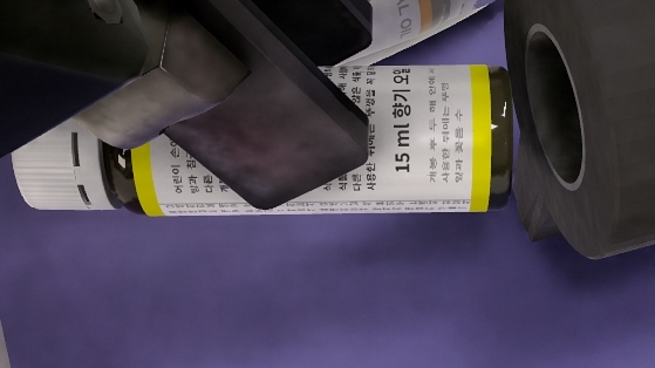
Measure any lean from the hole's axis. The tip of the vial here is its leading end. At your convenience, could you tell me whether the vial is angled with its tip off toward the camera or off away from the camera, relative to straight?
Toward
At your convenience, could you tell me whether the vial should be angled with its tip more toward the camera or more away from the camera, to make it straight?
Away
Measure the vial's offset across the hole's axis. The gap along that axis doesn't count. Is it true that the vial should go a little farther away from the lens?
No
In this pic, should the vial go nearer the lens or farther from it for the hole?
Nearer
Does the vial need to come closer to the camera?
Yes.
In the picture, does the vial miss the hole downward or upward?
It misses downward in the picture.
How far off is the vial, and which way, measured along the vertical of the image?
3.0 mm toward the bottom
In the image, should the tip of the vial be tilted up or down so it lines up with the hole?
up
